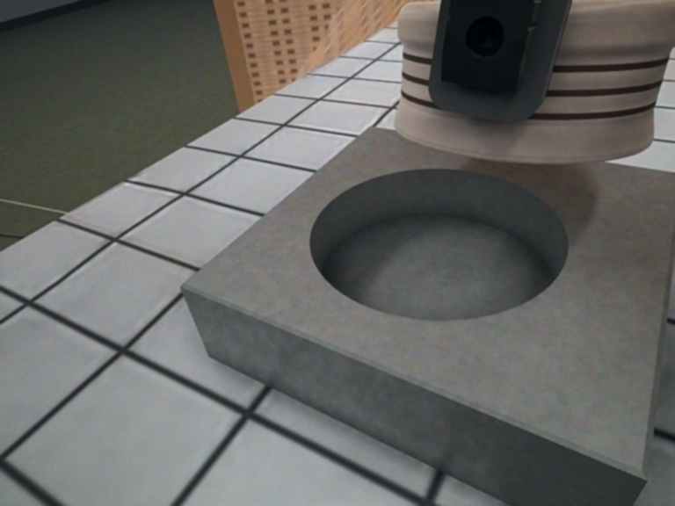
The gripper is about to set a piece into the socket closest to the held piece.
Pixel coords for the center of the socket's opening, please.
[432, 229]
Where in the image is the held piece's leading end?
[513, 128]
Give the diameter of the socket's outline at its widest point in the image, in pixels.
258
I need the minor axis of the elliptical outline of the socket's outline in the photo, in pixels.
151
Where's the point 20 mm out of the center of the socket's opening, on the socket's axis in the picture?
[434, 162]
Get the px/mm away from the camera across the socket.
2.2
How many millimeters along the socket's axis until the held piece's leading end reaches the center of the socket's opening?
18 mm
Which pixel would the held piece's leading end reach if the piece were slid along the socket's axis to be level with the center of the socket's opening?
[505, 185]
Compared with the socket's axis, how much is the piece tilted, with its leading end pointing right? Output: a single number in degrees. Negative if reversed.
-2
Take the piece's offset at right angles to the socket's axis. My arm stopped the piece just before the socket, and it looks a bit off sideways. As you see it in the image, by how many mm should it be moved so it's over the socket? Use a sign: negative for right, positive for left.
+19 mm
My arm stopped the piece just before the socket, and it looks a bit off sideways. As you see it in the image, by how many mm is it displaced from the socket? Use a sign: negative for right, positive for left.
-19 mm
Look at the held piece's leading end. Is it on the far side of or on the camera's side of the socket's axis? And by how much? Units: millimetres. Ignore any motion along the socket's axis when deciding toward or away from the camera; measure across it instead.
24 mm to the far side
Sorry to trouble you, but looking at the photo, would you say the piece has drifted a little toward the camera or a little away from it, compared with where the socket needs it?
away
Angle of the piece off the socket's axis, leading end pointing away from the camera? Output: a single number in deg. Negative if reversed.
-11
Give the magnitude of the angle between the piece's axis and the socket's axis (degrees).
11
